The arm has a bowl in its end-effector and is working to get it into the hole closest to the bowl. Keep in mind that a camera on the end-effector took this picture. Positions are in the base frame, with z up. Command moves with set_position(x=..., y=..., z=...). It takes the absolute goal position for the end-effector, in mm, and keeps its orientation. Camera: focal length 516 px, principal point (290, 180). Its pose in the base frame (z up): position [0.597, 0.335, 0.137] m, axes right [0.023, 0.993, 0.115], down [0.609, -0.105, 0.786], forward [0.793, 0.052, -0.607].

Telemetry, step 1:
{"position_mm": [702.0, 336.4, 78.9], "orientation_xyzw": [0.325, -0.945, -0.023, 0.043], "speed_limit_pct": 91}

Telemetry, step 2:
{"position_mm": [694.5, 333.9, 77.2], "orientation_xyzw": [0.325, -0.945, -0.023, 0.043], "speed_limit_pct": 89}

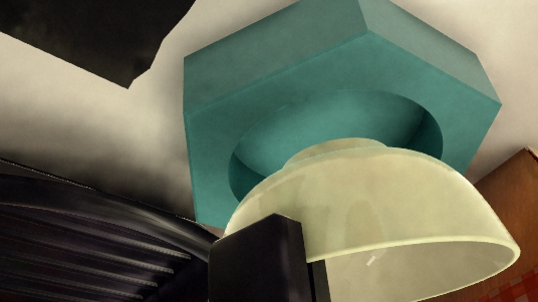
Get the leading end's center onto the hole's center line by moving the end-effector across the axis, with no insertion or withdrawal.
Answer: set_position(x=717.0, y=337.6, z=77.2)
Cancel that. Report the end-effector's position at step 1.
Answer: [702.0, 336.4, 78.9]
